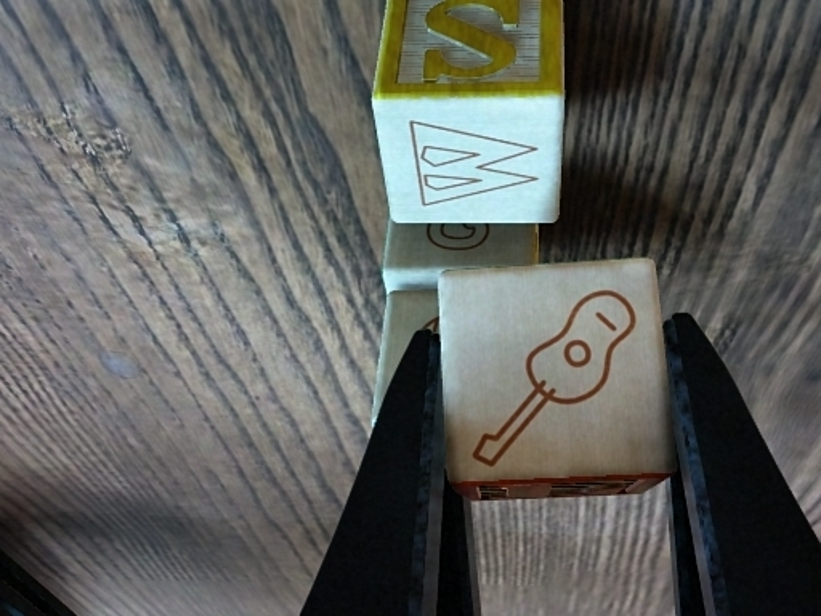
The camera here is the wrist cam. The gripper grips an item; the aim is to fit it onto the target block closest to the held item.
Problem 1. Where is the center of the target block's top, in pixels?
(470, 167)

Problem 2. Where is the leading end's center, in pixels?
(541, 291)

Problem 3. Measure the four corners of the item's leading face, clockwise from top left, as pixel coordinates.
(436, 267), (656, 253), (628, 312), (449, 322)

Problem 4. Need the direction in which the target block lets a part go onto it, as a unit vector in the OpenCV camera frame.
[0.08, -0.81, 0.58]

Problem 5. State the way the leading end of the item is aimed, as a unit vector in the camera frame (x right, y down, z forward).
[-0.03, -0.96, 0.28]

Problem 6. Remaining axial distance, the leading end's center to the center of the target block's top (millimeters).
23 mm

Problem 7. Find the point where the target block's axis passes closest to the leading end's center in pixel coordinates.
(463, 277)

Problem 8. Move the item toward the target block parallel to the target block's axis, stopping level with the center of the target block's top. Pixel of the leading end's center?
(541, 180)

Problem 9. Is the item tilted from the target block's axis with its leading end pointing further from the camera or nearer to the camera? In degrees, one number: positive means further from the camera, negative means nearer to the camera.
-20

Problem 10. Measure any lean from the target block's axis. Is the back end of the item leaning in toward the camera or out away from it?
away

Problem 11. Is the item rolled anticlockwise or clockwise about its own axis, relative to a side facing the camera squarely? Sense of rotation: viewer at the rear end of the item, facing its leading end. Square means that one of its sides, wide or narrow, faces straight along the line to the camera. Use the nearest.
Clockwise

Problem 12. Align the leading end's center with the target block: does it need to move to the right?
No

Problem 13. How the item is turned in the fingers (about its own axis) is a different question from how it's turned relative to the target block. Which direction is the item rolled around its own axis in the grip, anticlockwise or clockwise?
Clockwise

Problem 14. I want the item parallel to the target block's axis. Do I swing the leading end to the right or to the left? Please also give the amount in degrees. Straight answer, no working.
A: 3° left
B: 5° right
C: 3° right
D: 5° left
B

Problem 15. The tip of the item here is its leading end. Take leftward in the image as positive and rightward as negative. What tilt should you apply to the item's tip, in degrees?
-5°

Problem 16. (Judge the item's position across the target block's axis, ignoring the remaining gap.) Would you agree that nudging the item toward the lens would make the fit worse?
No

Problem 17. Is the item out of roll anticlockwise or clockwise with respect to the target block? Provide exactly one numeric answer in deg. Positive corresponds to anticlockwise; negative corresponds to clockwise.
0
